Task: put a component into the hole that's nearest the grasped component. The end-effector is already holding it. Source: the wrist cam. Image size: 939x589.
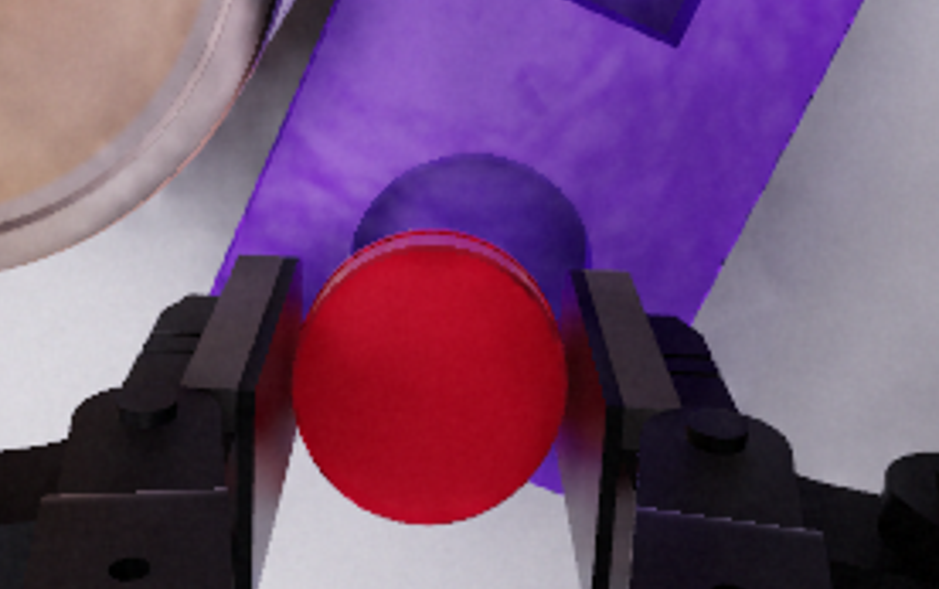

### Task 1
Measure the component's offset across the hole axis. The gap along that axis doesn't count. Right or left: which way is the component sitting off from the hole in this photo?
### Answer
left

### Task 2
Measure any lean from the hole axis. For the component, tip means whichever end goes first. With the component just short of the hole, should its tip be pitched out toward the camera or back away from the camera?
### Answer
Out toward the camera

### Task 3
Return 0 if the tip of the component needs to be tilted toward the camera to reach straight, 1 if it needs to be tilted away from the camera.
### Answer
0

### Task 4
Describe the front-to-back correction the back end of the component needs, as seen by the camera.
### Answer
Leaning away from the camera
